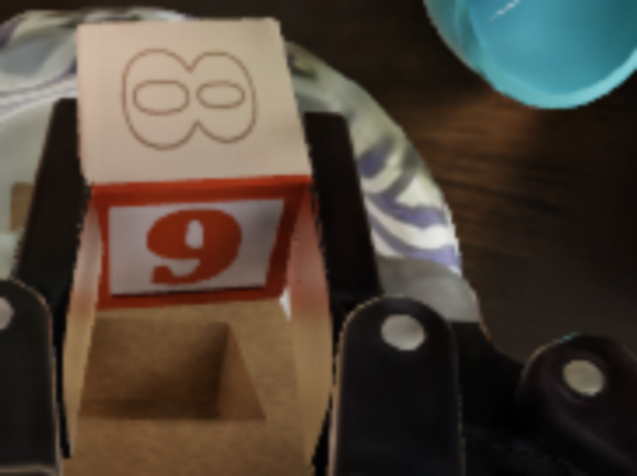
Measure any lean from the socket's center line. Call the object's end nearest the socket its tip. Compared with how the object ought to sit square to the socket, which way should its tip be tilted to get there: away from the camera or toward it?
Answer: Toward it
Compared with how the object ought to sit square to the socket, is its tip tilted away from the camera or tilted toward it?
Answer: Away from the camera
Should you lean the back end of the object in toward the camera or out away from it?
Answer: away
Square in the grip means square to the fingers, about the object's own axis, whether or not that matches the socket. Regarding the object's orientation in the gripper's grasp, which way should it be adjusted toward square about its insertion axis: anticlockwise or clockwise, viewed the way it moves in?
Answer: Clockwise
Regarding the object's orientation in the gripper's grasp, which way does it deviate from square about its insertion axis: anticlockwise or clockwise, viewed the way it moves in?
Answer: Anticlockwise
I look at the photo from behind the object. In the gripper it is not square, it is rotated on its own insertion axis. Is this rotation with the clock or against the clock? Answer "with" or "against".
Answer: against
